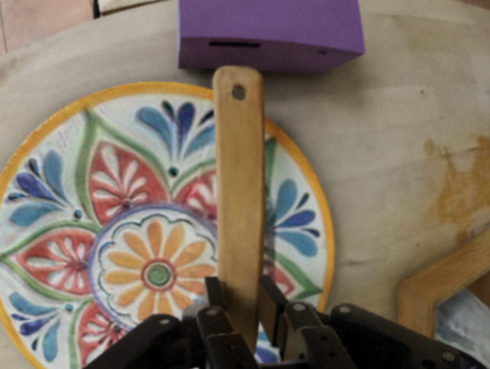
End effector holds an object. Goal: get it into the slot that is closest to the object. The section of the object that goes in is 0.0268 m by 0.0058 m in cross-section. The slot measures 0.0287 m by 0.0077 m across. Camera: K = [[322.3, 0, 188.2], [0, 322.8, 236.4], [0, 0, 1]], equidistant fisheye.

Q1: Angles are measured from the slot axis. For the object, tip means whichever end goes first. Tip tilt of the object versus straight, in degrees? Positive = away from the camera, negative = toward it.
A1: +8.4°
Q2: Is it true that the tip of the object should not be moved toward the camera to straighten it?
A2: No
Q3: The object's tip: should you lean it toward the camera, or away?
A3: toward
